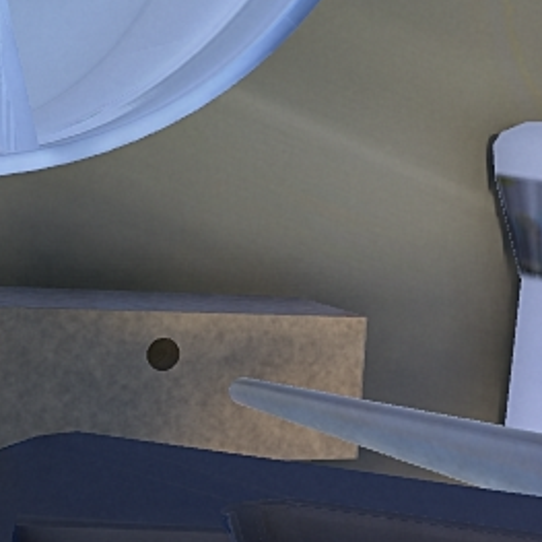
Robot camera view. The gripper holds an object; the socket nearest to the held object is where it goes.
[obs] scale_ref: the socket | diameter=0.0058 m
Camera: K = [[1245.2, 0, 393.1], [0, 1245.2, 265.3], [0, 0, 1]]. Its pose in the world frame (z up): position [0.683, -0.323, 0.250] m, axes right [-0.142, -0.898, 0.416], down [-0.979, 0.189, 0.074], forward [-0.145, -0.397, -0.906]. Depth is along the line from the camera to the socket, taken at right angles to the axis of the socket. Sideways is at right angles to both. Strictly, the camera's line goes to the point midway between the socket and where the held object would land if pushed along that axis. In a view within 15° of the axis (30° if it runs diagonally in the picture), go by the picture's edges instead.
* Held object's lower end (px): (237, 389)
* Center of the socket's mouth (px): (163, 354)
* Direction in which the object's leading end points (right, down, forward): [-0.54, -0.03, 0.84]
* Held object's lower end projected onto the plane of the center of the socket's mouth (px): (180, 358)
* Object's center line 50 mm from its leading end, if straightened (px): (369, 461)
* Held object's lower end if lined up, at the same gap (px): (218, 384)
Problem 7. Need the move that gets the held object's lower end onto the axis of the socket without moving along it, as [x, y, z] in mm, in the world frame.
[1.4, 2.8, 0.0]
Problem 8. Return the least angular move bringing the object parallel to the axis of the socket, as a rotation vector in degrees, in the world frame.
[-8, -1, 0]
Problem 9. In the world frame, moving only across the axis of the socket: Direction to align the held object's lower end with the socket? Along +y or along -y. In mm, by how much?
+y, 3 mm
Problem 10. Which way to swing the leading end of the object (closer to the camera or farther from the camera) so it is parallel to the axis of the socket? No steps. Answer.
Farther
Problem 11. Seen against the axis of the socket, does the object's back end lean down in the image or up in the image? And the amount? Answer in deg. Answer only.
Up, 6°
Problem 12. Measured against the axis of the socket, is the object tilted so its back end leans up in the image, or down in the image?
Up
